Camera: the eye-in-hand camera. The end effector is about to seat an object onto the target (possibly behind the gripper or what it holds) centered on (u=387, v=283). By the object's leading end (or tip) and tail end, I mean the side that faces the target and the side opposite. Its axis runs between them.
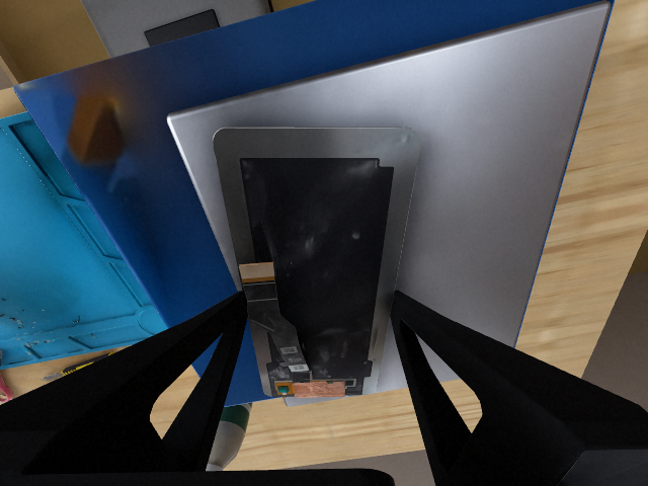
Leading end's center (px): [319, 302]
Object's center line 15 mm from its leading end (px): [319, 325]
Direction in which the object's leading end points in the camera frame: [-0.02, -0.45, 0.89]
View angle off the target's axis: 39°
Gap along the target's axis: 3.2 mm
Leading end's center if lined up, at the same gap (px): [389, 286]
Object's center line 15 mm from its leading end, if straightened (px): [320, 324]
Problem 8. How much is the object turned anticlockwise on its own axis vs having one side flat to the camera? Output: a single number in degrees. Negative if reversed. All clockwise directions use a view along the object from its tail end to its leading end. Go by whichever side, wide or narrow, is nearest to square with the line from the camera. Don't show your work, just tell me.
0
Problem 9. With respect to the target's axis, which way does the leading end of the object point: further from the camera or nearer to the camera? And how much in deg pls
1° nearer
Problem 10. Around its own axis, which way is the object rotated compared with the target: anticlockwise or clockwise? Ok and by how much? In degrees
10° clockwise
